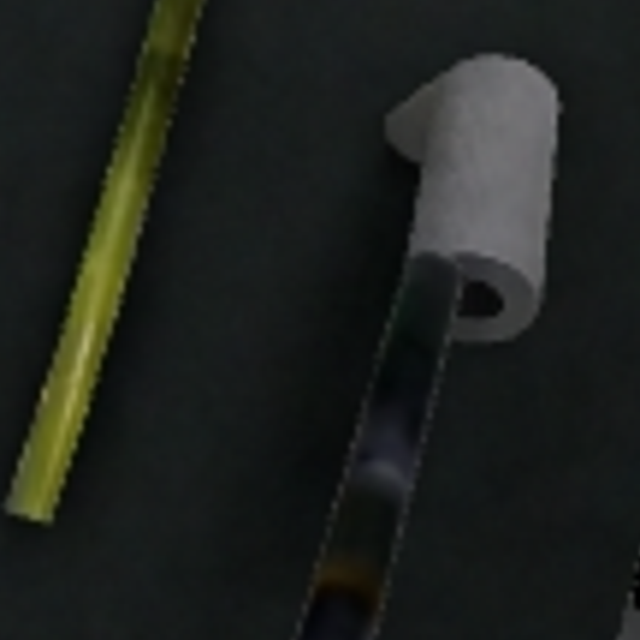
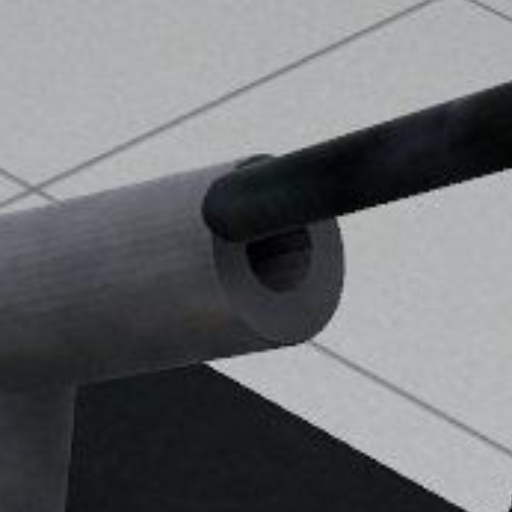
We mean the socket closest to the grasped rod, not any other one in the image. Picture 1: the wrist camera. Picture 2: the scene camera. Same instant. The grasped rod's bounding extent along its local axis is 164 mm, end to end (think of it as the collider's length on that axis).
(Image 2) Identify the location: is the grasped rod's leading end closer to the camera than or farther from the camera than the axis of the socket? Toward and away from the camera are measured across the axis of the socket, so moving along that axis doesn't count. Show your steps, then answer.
Image 2: leading end at (225, 211), socket at (279, 249)
Image 1: leading end at (436, 266), socket at (470, 299)
Let g be the gap along the axis, d the offset away from image 2's camera, and s the offset downward in image 2
s ≈ -4.5 mm
In image 2 it looks -4.1 mm out along the axis: 0.73 g + 0.68 d + 0.01 s = -4.1
In image 1 it looks -4.8 mm across the axis (right is positive): 0.87 d - 0.49 s = -4.8
Solving: g = 1.9 mm, d = -8.1 mm
So: Closer

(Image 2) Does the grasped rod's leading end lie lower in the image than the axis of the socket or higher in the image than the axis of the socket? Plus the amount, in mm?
Higher, 4.5 mm

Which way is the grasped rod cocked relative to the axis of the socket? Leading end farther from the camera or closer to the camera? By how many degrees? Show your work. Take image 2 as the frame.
Leading end at (225, 211)
30 mm back along its center line: (441, 146)
If it were straight, that would be at (471, 157)
The difference has a component of 24.5 px closer to the camera
At about 7.42 px/mm, that's 24.5 / 7.42 = 3.3 mm
Its back end leans asin(3.3 / 30) = 6° that way, so its leading end points farther from the camera
So: Farther, 6°

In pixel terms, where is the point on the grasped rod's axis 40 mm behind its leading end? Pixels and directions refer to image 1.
(366, 525)

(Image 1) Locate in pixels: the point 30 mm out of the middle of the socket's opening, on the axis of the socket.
(443, 499)

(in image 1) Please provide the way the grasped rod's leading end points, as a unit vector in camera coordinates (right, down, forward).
[0.17, -0.56, 0.81]

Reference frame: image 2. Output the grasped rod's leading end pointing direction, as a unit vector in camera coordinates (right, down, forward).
[-0.71, 0.08, 0.70]

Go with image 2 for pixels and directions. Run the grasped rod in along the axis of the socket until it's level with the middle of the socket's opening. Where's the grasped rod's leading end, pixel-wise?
(211, 214)

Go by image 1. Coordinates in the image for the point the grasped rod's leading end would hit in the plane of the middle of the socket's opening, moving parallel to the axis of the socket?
(438, 254)
